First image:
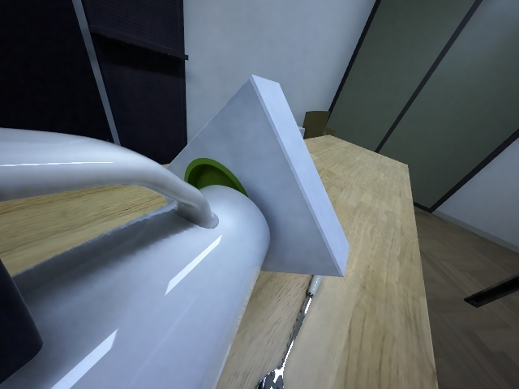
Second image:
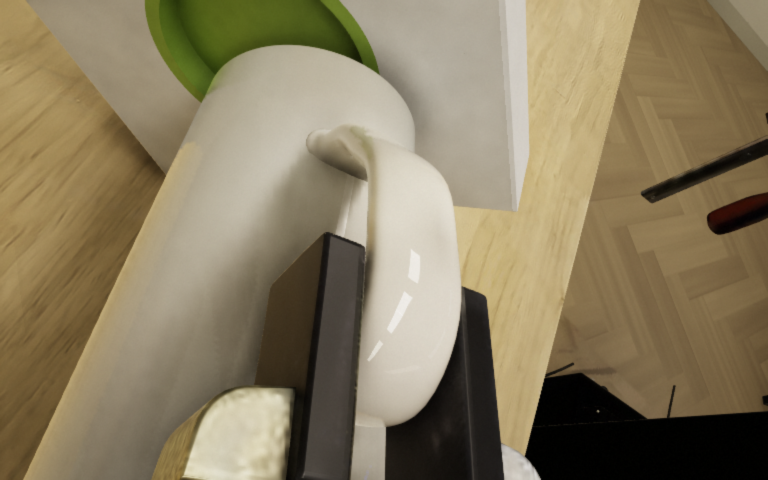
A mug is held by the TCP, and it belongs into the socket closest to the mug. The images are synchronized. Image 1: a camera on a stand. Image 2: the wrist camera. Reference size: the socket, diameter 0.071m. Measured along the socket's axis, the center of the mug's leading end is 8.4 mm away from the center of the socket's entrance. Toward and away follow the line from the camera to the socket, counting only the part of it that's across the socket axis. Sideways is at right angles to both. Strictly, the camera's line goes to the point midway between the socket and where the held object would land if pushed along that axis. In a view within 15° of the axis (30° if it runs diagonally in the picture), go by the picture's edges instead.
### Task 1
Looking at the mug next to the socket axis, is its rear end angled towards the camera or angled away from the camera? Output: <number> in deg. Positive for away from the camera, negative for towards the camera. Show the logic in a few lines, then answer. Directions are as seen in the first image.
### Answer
Leading end at (228, 225)
50 mm back along its center line: (174, 282)
If it were straight, that would be at (164, 276)
The difference has a component of 3.4 px towards the camera
At about 0.5 px/mm, that's 3.4 / 0.5 = 6.8 mm
Its rear end leans asin(6.8 / 50) = 8° that way, so its leading end points away from the camera
So: -8
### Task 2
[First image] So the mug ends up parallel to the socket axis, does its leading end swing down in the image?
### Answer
yes
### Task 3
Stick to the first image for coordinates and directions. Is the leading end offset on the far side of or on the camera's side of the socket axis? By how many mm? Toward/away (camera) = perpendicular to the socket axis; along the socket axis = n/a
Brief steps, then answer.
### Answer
The first image: leading end at (228, 225), socket at (214, 205)
The second image: leading end at (313, 122), socket at (263, 62)
Let g be the gap along the axis, d the offset away from the first image's camera, and s the offset downward in the first image
s ≈ 19.9 mm
In the first image it looks -0.7 mm out along the axis: 0.83 g + 0.55 d - 0.05 s = -0.7
In the second image it looks 23.4 mm across the axis (right is positive): -0.56 d + 0.83 s = 23.4
Solving: g = 8.5 mm, d = -12.3 mm
So: 12.3 mm to the camera's side
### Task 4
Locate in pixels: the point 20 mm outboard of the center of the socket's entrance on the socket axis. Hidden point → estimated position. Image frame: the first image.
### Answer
(195, 216)
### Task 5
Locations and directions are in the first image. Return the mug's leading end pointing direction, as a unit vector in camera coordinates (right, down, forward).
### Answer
[0.38, -0.42, 0.82]
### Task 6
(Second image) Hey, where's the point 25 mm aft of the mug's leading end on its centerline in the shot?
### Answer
(299, 183)
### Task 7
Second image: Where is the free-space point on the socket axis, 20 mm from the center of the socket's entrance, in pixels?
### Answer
(237, 105)
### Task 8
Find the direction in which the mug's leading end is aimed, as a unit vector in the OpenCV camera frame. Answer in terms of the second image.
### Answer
[0.12, -0.87, 0.48]
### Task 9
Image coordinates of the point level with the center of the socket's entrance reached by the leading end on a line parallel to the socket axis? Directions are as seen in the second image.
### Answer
(322, 105)
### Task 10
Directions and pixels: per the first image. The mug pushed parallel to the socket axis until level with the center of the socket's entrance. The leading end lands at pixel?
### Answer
(235, 219)
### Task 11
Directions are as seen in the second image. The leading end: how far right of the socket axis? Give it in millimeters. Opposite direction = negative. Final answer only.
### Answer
23.3
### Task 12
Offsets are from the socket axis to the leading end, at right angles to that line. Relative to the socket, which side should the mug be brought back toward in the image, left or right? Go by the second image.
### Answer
Left
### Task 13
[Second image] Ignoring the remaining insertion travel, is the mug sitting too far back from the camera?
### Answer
Yes.
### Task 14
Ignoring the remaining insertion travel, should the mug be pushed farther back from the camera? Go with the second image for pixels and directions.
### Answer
No.
